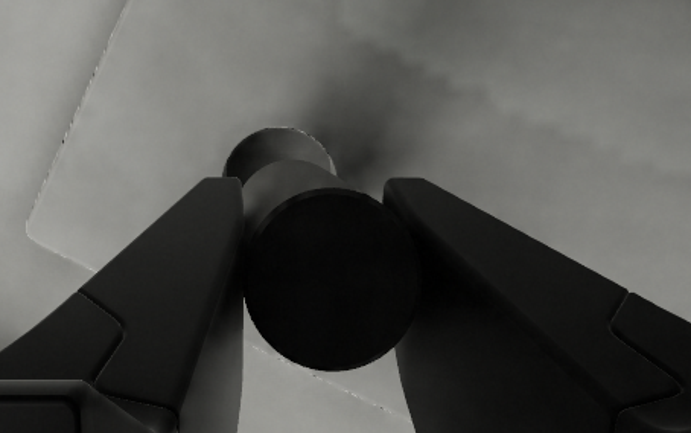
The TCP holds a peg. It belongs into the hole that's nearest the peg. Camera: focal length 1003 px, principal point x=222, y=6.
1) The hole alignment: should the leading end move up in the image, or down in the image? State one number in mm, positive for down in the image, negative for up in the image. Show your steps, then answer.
Leading end at x=292, y=218, hole at x=279, y=184
Gap along the axis ≈ 10.2 mm
Pushed straight in, it lands at x=290, y=202
Its miss has a component of 18.2 px down in the image
Scale that way ≈ 6.79 px/mm
Offset = 18.2 / 6.79 = 2.7 mm
So: -2.7
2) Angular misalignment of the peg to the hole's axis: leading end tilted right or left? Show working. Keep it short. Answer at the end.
Leading end at x=292, y=218
30 mm back along its center line: x=312, y=249
If it were straight, that would be at x=299, y=279
The difference has a component of 13.0 px right
At about 9.34 px/mm, that's 13.0 / 9.34 = 1.4 mm
Its tail end leans asin(1.4 / 30) = 3° that way, so its leading end points left
So: left
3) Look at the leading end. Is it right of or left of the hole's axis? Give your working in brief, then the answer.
Leading end at x=292, y=218, hole at x=279, y=184
Gap along the axis ≈ 10.2 mm
Pushed straight in, it lands at x=290, y=202
Its miss has a component of 10.8 px right
Scale that way ≈ 6.8 px/mm
Offset = 10.8 / 6.8 = 1.6 mm
So: right
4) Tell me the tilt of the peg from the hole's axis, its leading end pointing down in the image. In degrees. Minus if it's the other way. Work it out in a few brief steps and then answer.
Leading end at x=292, y=218
30 mm back along its center line: x=312, y=249
If it were straight, that would be at x=299, y=279
The difference has a component of 30.5 px up in the image
At about 9.31 px/mm, that's 30.5 / 9.31 = 3.3 mm
Its tail end leans asin(3.3 / 30) = 6° that way, so its leading end points down in the image
So: 6
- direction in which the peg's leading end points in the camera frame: [0.00, 0.10, 1.00]
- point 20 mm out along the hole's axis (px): x=281, y=214
